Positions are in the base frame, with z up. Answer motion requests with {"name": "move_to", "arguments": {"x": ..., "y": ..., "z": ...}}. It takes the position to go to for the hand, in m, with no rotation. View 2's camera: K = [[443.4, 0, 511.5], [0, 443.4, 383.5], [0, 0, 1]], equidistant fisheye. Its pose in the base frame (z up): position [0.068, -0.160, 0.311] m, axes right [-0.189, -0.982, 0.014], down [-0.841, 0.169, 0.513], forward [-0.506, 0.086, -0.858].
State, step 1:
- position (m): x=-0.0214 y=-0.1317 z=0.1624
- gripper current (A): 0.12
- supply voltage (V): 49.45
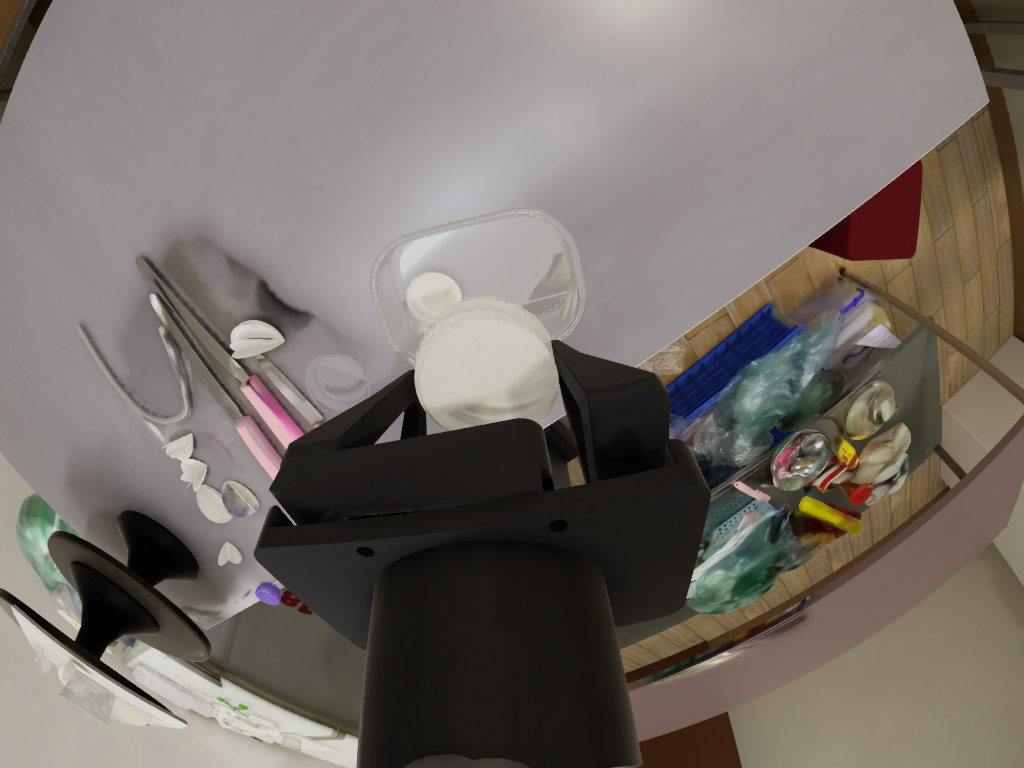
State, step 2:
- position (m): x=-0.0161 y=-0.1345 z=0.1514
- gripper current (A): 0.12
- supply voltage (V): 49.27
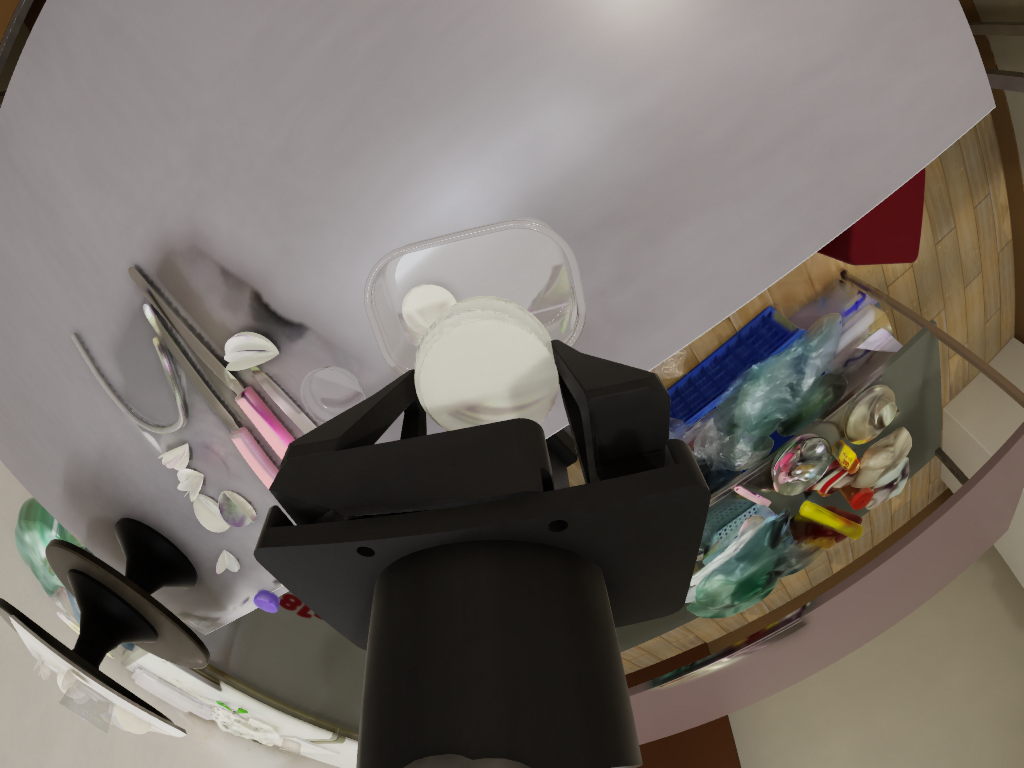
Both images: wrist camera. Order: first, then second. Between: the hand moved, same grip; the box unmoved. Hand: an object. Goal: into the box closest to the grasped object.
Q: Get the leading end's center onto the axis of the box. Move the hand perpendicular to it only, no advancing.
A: {"name": "move_to", "arguments": {"x": -0.0296, "y": -0.1190, "z": 0.1514}}
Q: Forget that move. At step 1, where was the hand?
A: x=-0.0214 y=-0.1317 z=0.1624
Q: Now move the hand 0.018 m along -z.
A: {"name": "move_to", "arguments": {"x": -0.0161, "y": -0.1345, "z": 0.1334}}
